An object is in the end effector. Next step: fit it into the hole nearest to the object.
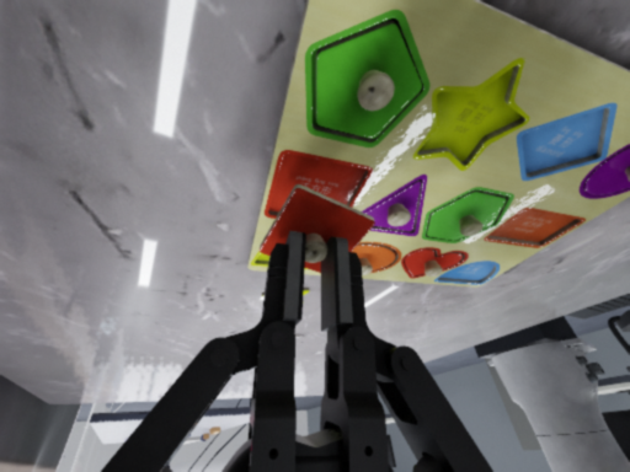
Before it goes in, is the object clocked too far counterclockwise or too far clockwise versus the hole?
clockwise

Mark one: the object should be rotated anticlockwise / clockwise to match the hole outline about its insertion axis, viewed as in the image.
anticlockwise

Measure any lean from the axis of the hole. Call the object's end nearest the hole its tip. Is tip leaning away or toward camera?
away

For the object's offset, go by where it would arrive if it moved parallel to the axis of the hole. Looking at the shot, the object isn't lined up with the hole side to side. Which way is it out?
Left

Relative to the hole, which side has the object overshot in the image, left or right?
Left
